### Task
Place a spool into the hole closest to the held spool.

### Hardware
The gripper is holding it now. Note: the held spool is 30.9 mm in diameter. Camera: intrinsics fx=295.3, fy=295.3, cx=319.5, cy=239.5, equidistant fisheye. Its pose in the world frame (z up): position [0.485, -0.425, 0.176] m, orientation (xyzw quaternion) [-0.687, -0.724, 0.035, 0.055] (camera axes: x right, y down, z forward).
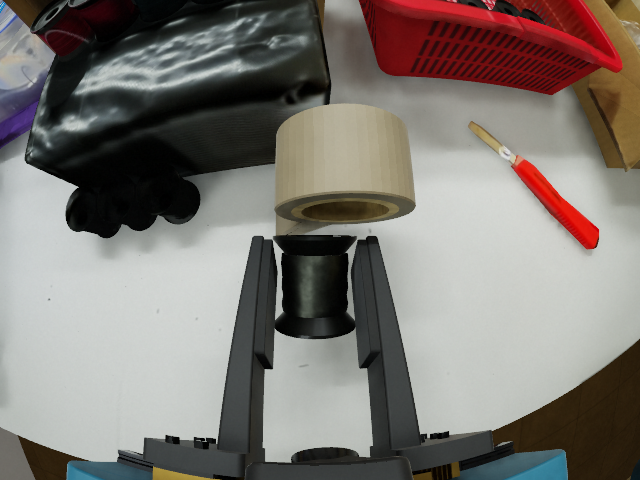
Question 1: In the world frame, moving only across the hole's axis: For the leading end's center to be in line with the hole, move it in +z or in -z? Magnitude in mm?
+z, 4.0 mm

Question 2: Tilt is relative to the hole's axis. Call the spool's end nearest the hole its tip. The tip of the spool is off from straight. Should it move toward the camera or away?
away

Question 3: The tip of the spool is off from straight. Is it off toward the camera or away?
toward

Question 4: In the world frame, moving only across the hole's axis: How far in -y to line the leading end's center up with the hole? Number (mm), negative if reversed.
-11.0

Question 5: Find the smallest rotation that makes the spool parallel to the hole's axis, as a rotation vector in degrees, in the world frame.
[1, -9, 1]

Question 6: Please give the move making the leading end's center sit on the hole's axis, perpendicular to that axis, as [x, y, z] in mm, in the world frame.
[-0.7, 11.0, 4.0]

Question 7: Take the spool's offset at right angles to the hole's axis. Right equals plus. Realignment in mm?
11.3 mm

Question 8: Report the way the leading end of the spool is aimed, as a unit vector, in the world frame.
[-0.99, -0.05, 0.16]

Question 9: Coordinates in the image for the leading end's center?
(314, 235)

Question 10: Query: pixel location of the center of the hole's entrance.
(345, 212)

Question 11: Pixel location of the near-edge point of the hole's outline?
(347, 201)

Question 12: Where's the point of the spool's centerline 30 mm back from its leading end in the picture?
(314, 314)

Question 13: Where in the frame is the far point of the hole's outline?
(343, 220)

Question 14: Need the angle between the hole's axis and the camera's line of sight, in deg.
77.6°

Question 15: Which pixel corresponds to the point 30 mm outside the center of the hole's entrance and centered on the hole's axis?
(347, 296)

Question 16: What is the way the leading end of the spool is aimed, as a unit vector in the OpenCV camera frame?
[0.00, -1.00, -0.03]

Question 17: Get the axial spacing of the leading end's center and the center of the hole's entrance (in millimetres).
7.8 mm

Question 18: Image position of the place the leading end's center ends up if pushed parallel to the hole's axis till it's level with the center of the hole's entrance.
(314, 214)

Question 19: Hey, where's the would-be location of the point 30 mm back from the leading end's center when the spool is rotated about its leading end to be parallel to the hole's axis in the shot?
(316, 317)
